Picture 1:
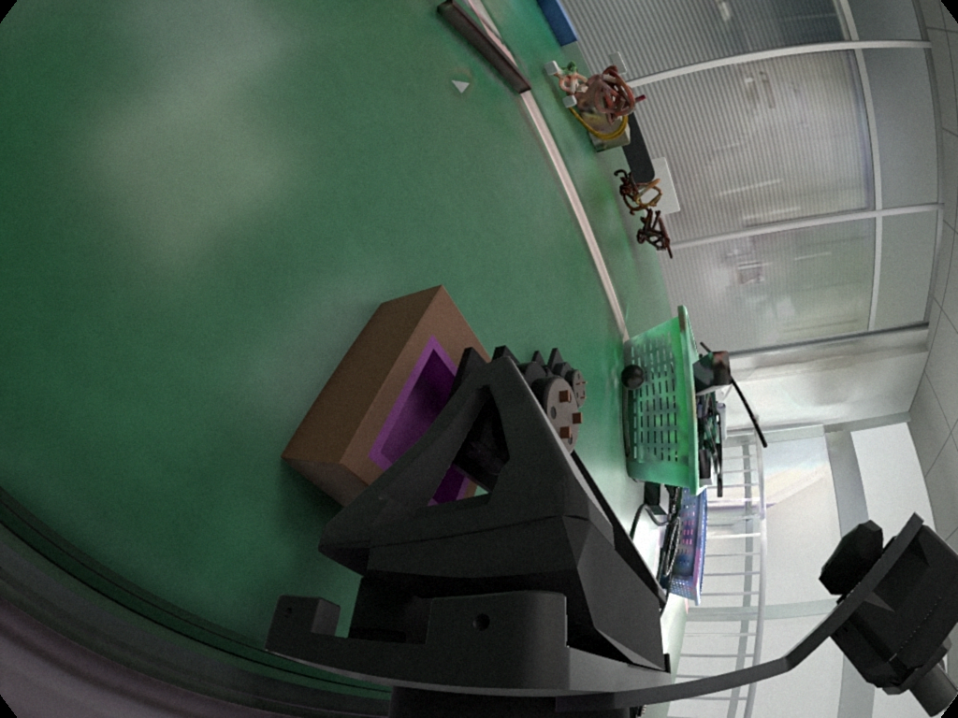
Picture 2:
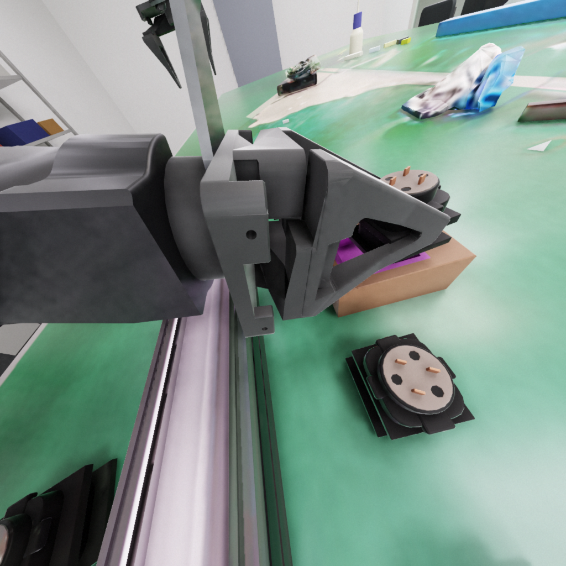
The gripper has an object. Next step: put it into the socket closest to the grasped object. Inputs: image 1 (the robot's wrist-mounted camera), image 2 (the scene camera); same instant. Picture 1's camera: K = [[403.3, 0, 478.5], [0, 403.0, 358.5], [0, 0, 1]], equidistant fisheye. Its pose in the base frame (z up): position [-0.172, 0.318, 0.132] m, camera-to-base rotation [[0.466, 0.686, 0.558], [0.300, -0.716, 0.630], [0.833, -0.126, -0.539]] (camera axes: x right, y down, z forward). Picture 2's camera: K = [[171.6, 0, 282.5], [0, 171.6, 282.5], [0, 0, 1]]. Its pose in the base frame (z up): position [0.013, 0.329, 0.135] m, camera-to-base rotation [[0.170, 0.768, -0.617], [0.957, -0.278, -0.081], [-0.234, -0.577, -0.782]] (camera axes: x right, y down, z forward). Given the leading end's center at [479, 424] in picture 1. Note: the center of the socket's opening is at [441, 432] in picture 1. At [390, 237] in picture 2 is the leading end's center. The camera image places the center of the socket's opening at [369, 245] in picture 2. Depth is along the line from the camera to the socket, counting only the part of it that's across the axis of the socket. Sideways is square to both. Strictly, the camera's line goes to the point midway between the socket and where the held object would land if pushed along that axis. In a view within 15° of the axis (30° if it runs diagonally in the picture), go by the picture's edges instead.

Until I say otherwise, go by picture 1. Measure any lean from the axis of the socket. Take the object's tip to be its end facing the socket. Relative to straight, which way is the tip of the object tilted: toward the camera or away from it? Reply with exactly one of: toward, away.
away
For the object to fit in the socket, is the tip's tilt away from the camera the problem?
Yes
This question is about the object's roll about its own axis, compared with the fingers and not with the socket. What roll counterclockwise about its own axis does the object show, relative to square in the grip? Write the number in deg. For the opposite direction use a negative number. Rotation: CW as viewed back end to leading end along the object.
6.1
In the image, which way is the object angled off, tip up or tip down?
Tip down
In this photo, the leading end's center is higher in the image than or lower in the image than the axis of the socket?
higher
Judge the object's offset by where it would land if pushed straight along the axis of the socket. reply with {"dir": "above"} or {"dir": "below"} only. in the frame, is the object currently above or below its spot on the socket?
{"dir": "above"}
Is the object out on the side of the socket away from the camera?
Yes
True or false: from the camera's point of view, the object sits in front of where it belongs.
False
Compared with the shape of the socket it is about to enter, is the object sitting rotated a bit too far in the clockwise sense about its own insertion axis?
No
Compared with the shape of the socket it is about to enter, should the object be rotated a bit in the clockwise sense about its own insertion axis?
Yes
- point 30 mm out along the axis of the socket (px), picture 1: [512, 430]
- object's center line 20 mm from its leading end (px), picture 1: [524, 420]
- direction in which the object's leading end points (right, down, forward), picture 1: [-0.80, 0.16, 0.57]
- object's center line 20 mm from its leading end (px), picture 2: [397, 209]
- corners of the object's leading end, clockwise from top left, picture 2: [344, 233], [399, 212], [449, 242], [378, 269]
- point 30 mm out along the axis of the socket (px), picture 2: [377, 208]
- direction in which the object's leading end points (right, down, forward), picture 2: [0.24, 0.62, 0.75]
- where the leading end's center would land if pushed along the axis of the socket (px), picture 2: [386, 248]
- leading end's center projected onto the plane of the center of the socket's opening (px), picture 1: [459, 425]
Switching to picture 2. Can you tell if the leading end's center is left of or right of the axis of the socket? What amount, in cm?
1.17 cm right
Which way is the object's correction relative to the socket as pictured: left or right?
Left
